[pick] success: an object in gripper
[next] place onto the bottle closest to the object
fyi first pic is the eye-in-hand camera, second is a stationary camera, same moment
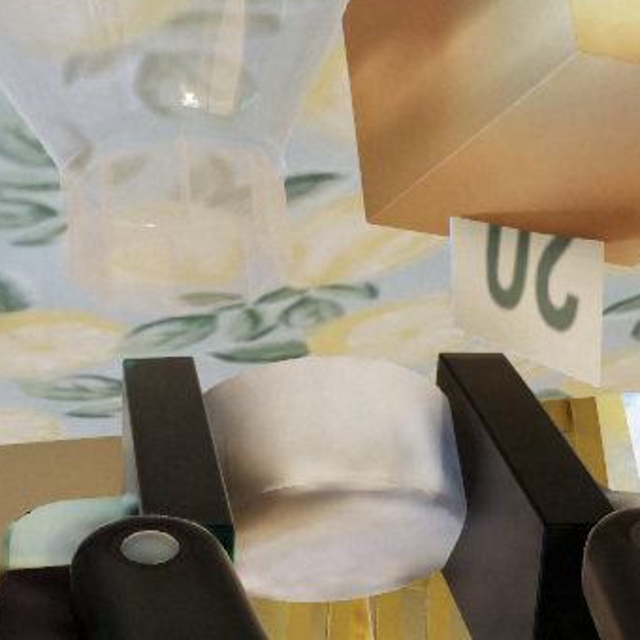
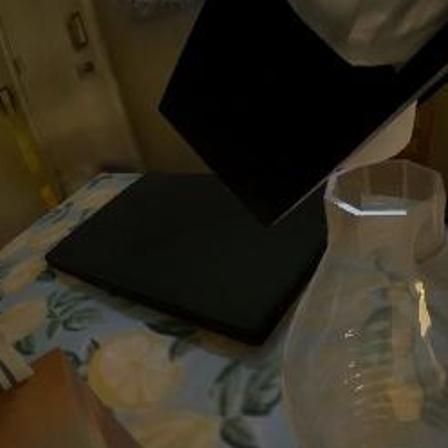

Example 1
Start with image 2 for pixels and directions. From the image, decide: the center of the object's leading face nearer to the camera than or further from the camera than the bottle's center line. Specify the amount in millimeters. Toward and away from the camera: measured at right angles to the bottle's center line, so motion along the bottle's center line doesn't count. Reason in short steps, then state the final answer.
Image 2: leading end at [315, 128], bottle at [385, 184]
Image 1: leading end at [313, 422], bottle at [181, 273]
Let g be the gap along the axis, d the offset away from image 2's camera, and s the offset to the right in image 2
s ≈ -10.6 mm
In image 2 it looks 8.9 mm out along the axis: 0.88 g + 0.47 d + 0.04 s = 8.9
In image 1 it looks 12.0 mm across the axis (right is positive): -0.92 d - 0.39 s = 12.0
Solving: g = 15.2 mm, d = -8.5 mm
So: nearer, 8.5 mm
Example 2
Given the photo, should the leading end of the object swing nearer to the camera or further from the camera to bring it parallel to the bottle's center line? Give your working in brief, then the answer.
If it were straight, the object would be seen about 71° from end-on
It's seen about 67° from end-on
Its tail end leans 71 - 67 = 4° nearer to the camera, so its leading end points further from the camera
So: nearer
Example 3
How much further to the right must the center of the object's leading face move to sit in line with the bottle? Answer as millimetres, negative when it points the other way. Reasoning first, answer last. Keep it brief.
Leading end at [315, 128], bottle at [385, 184]
Gap along the axis ≈ 15.1 mm
Pushed straight on, it lands at [327, 212]
Its miss has a component of 60.3 px to the left
Scale that way ≈ 5.71 px/mm
Offset = 60.3 / 5.71 = 10.6 mm
So: 10.6
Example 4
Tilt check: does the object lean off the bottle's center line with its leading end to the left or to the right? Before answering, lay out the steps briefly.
Leading end at [315, 128]
10 mm back along its center line: [318, 64]
If it were straight, that would be at [305, 63]
The difference has a component of 12.3 px to the right
At about 7.22 px/mm, that's 12.3 / 7.22 = 1.7 mm
Its tail end leans asin(1.7 / 10) = 10° that way, so its leading end points to the left
So: left
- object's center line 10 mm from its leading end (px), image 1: [323, 511]
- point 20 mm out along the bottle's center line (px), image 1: [198, 459]
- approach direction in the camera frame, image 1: [-0.05, -0.90, 0.43]
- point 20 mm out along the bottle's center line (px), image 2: [378, 77]
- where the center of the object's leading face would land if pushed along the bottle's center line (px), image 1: [296, 287]
